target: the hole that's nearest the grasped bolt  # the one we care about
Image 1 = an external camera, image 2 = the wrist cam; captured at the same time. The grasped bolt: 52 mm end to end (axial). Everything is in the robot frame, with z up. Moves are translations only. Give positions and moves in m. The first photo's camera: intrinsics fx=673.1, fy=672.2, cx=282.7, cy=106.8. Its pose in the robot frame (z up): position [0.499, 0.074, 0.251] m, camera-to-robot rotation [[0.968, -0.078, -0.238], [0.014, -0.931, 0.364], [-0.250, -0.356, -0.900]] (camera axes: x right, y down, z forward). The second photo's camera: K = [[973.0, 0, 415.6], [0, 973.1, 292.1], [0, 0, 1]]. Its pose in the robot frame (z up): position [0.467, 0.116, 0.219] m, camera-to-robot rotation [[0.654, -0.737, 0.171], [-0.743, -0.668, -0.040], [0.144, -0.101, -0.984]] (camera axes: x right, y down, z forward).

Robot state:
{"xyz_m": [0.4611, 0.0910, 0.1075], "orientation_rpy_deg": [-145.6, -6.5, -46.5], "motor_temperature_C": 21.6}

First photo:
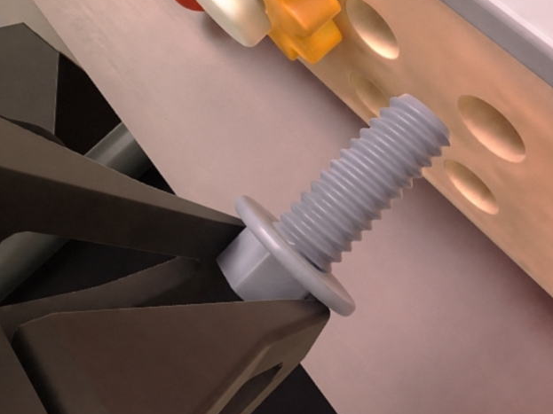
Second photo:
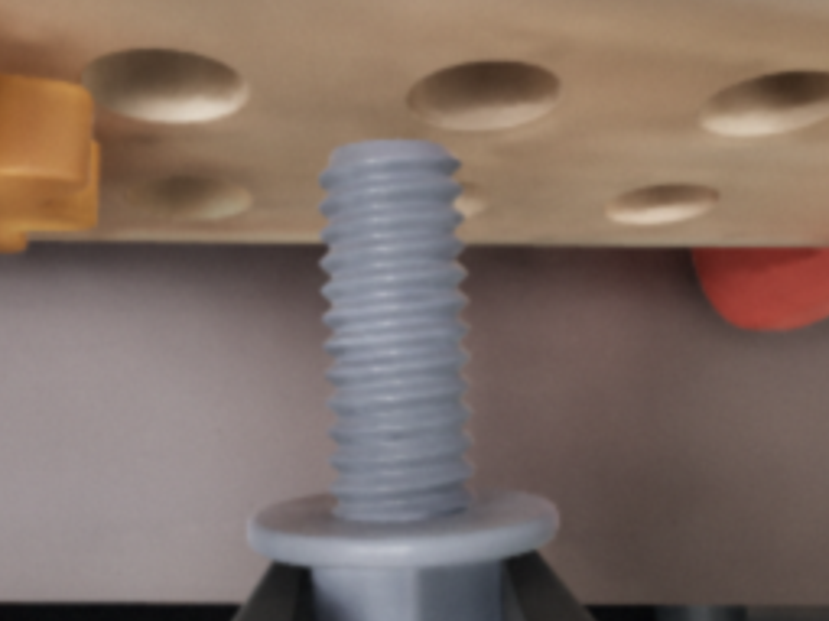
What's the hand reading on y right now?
0.0910 m
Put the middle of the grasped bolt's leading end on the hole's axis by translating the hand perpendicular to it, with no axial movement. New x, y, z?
[0.4681, 0.0832, 0.1071]
